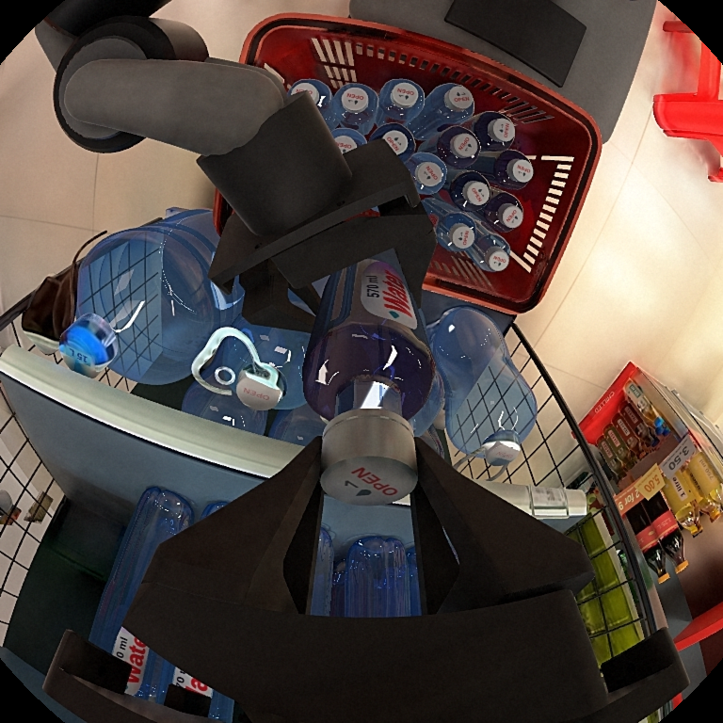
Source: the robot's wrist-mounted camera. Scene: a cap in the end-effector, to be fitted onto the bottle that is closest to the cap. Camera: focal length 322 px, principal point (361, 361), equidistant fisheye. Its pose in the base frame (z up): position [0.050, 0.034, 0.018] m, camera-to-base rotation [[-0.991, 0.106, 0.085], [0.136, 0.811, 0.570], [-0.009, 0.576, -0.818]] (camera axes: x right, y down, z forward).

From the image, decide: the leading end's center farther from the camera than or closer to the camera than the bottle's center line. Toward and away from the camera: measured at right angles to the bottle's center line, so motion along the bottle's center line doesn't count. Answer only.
Closer
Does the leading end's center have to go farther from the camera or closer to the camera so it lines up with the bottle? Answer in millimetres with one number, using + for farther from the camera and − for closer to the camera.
2.0
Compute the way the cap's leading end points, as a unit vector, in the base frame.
[0.00, -0.03, -1.00]
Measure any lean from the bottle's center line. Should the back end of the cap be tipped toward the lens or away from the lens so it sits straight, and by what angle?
Toward the lens, 2°
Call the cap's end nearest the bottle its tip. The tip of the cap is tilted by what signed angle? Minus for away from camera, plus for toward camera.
+2°
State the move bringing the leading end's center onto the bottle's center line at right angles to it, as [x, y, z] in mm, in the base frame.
[0.1, 2.0, 0.0]
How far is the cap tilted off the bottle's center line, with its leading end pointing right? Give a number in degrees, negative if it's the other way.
0
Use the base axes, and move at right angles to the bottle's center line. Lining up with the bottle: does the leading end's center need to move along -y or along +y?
+y
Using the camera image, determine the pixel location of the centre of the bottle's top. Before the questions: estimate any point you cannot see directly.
(368, 431)
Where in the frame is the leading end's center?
(368, 438)
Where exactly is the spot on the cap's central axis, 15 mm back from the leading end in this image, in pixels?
(368, 474)
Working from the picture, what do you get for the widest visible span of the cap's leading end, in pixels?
90 px
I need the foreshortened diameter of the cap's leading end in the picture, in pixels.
58 px
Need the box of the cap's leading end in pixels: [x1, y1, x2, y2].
[323, 406, 413, 464]
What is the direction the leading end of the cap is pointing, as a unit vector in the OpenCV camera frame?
[0.00, -0.60, 0.80]
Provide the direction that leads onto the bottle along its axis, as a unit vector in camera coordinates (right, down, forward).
[0.01, -0.58, 0.82]
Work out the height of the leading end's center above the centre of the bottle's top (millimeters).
5.4 mm
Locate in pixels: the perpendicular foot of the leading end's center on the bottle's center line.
(368, 442)
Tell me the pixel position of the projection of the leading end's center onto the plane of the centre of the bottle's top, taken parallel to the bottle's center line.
(368, 427)
